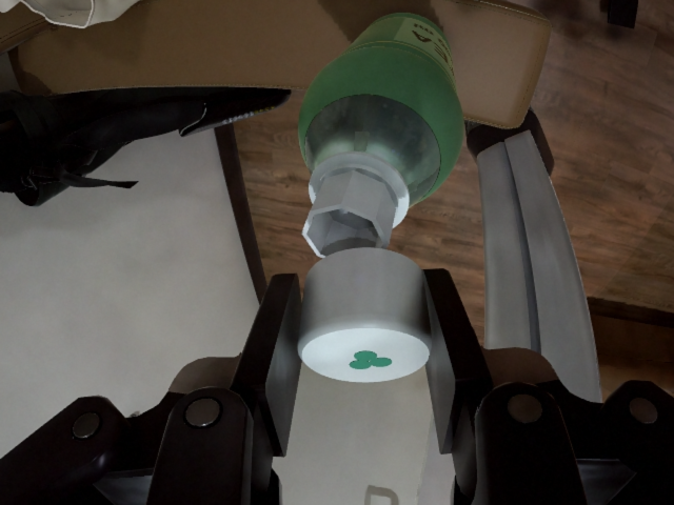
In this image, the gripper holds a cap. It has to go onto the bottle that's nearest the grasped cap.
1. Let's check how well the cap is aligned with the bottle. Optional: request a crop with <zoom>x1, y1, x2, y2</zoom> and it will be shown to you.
<zoom>270, 180, 520, 430</zoom>
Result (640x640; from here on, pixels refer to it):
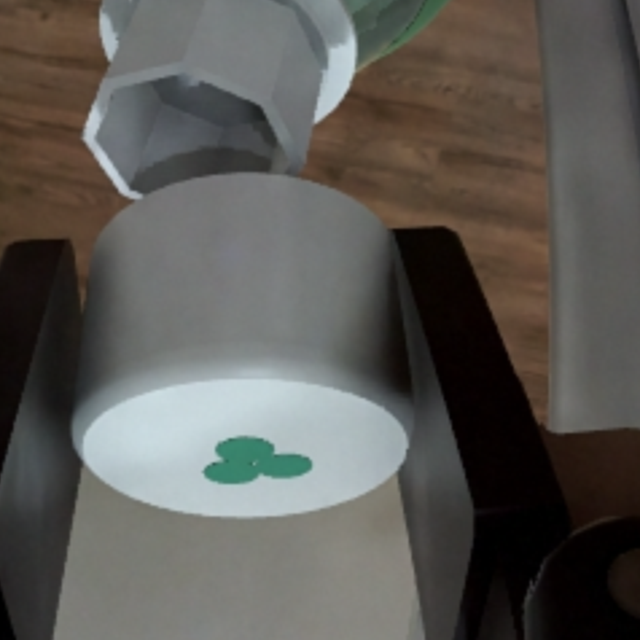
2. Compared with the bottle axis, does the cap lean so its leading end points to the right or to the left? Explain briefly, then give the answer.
Leading end at (244, 279)
10 mm back along its center line: (245, 369)
If it were straight, that would be at (221, 366)
The difference has a component of 23.2 px to the right
At about 11.08 px/mm, that's 23.2 / 11.08 = 2.1 mm
Its back end leans asin(2.1 / 10) = 12° that way, so its leading end points to the left
Final answer: left
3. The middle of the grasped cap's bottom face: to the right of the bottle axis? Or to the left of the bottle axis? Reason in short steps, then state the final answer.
Leading end at (244, 279), bottle at (190, 151)
Gap along the axis ≈ 14.4 mm
Pushed straight on, it lands at (272, 173)
Its miss has a component of 84.6 px to the right
Scale that way ≈ 9.34 px/mm
Offset = 84.6 / 9.34 = 9.1 mm
Final answer: right
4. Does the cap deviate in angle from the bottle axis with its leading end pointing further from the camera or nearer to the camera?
further
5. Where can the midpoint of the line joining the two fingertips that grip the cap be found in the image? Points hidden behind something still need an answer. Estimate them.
(242, 318)
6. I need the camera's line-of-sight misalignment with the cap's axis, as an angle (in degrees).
53°
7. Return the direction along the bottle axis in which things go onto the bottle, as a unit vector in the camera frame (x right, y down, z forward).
[0.26, -0.72, 0.64]
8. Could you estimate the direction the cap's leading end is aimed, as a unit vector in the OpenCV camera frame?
[0.04, -0.73, 0.68]
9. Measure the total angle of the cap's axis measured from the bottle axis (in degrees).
12°
